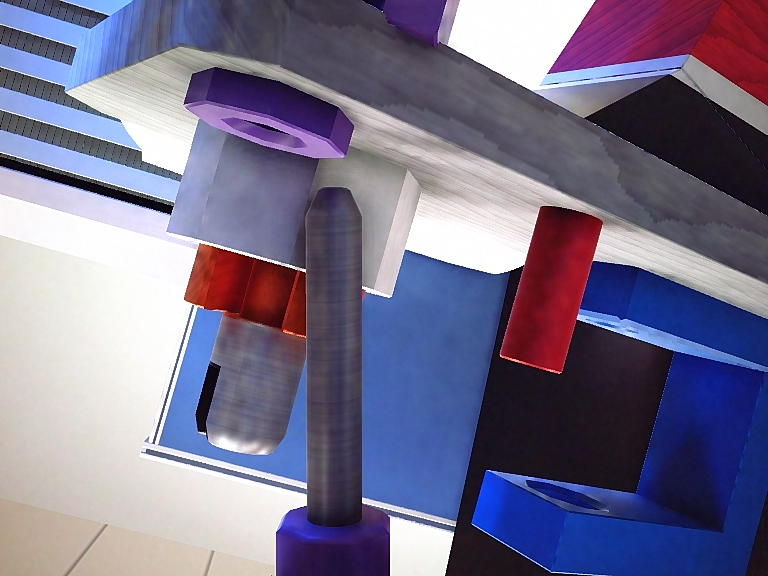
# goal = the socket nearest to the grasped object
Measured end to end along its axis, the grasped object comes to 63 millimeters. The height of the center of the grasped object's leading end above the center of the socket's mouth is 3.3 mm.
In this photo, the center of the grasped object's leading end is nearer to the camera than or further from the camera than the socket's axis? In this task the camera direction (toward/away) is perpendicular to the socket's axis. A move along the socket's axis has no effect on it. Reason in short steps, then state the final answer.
Leading end at (333, 188), socket at (265, 133)
Gap along the axis ≈ 3.3 mm
Pushed straight in, it lands at (341, 162)
Its miss has a component of 5.8 px further from the camera
Scale that way ≈ 1.38 px/mm
Offset = 5.8 / 1.38 = 4.2 mm
Answer: Further

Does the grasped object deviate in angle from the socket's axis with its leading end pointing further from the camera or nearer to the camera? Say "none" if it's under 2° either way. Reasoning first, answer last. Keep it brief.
If it were straight, the grasped object would be seen about 83° from end-on
It's seen about 86° from end-on
Its rear end leans 86 - 83 = 3° further from the camera, so its leading end points nearer to the camera
Answer: Nearer

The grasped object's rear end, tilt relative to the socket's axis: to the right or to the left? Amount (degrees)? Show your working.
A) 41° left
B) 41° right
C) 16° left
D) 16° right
Leading end at (333, 188)
30 mm back along its center line: (334, 428)
If it were straight, that would be at (267, 423)
The difference has a component of 67.1 px to the right
At about 8.06 px/mm, that's 67.1 / 8.06 = 8.3 mm
Its rear end leans asin(8.3 / 30) = 16° that way, so its leading end points to the left
Answer: D

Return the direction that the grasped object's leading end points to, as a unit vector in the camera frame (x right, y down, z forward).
[0.00, -1.00, -0.06]
